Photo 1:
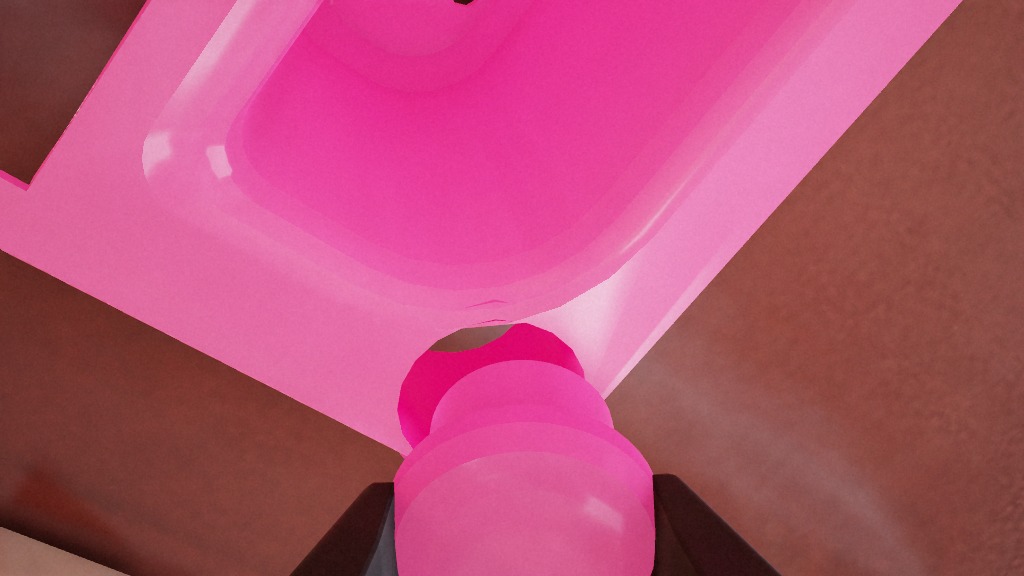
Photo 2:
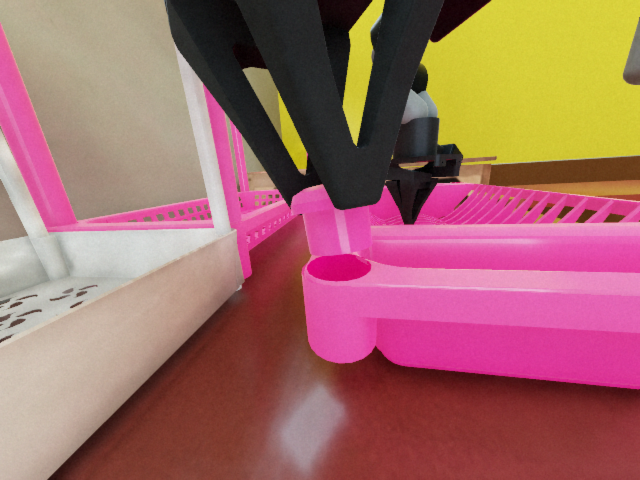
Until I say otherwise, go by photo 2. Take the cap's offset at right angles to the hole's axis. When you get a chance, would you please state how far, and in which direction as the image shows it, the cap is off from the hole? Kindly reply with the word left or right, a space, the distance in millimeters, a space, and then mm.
right 1 mm
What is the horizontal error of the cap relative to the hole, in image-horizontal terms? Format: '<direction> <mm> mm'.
right 1 mm
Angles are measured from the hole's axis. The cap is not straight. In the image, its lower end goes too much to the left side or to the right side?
right
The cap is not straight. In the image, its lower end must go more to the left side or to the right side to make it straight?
left
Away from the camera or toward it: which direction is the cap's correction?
Away from the camera.
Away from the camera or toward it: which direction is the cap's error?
Toward the camera.
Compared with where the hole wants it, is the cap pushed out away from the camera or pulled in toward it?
Pulled in
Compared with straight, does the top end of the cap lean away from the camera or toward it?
away
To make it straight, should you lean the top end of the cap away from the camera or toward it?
toward
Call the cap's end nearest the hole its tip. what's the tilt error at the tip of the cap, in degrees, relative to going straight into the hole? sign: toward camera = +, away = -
+9°
